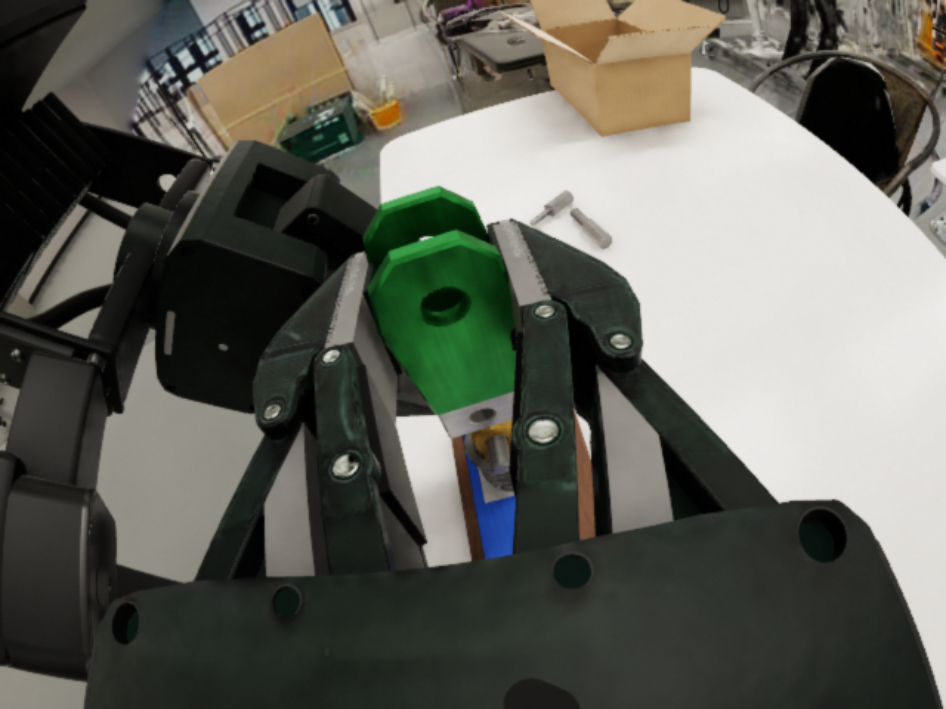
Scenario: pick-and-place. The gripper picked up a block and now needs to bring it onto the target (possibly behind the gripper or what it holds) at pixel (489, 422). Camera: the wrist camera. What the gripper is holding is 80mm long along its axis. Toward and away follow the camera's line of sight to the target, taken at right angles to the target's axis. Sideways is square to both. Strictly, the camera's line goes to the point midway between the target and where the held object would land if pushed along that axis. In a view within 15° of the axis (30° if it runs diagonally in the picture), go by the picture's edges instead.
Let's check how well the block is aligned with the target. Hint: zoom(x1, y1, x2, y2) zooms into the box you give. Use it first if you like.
zoom(390, 340, 540, 490)
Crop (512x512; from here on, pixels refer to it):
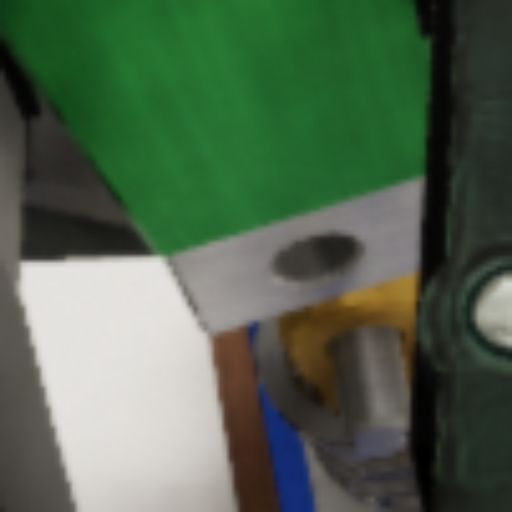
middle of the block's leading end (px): (305, 223)
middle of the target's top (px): (340, 282)
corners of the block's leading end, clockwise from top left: (166, 184), (397, 112), (454, 263), (205, 340)
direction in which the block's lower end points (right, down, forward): [0.18, 0.58, 0.79]
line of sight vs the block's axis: 31 degrees

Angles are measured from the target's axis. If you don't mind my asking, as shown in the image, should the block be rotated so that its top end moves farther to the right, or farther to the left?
Its top end should move 5° farther to the left.

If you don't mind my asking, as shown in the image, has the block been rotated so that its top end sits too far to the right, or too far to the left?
Its top end sits 5° too far to the right.

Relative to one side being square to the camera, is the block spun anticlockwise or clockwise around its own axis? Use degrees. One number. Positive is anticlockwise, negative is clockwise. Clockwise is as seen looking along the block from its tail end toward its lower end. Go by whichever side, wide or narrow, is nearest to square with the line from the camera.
-1
